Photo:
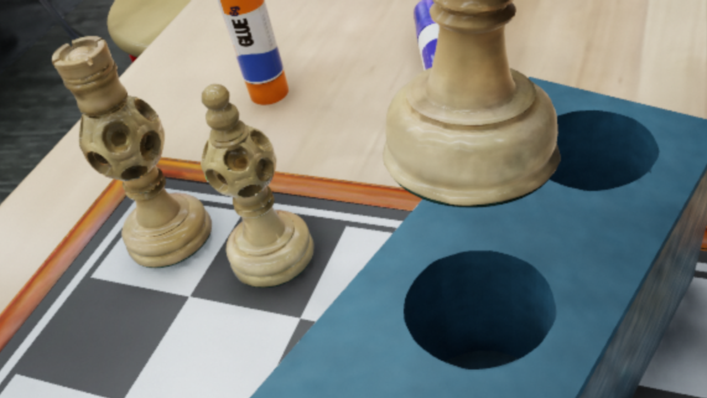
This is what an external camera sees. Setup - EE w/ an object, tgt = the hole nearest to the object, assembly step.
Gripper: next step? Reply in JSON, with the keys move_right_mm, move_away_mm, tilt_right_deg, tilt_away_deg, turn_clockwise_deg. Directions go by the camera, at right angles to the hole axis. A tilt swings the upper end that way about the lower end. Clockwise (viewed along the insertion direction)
{"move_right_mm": -0.4, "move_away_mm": -3.0, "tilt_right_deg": -5, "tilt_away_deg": -6, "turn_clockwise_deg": 0}
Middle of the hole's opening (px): (478, 305)
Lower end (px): (469, 157)
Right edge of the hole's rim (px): (556, 301)
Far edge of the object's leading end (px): (465, 112)
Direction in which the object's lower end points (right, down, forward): [0.07, 0.77, 0.63]
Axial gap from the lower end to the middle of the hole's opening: 36 mm
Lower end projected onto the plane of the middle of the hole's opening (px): (479, 293)
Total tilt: 8°
